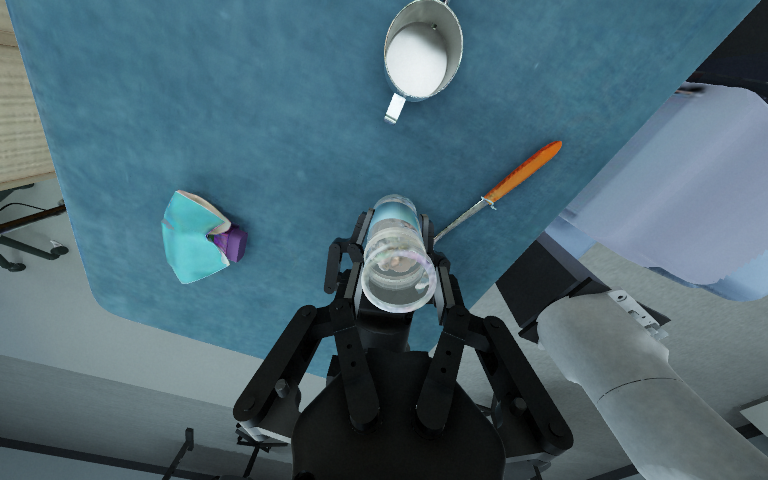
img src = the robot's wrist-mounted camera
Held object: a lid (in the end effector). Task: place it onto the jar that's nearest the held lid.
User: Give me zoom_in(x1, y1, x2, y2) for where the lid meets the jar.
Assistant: zoom_in(350, 200, 470, 320)
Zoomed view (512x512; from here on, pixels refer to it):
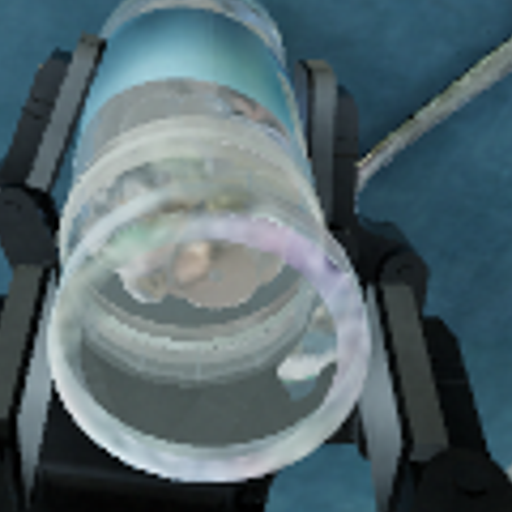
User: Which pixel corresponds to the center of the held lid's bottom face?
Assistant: [207, 322]
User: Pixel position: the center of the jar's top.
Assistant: [195, 286]
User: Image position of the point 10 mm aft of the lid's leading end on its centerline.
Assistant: [208, 353]
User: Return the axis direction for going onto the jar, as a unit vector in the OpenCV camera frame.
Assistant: [0.04, -0.51, 0.86]
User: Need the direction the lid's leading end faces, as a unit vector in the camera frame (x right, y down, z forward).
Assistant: [0.05, -0.39, 0.92]
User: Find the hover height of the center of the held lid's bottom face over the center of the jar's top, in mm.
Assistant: 14.3 mm
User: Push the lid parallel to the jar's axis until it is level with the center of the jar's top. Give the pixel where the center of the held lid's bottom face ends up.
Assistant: [206, 274]
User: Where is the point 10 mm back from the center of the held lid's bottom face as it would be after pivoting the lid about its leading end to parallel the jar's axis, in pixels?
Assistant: [208, 359]
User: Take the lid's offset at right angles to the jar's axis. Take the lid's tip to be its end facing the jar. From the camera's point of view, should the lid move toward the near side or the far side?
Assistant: Toward the far side.
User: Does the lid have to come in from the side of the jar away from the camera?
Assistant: No
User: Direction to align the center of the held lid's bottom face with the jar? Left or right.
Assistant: left
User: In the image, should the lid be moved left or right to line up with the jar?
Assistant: Left
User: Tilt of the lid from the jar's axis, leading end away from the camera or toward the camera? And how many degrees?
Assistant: away, 8 deg
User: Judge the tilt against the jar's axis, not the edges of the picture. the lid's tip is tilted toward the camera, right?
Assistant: no
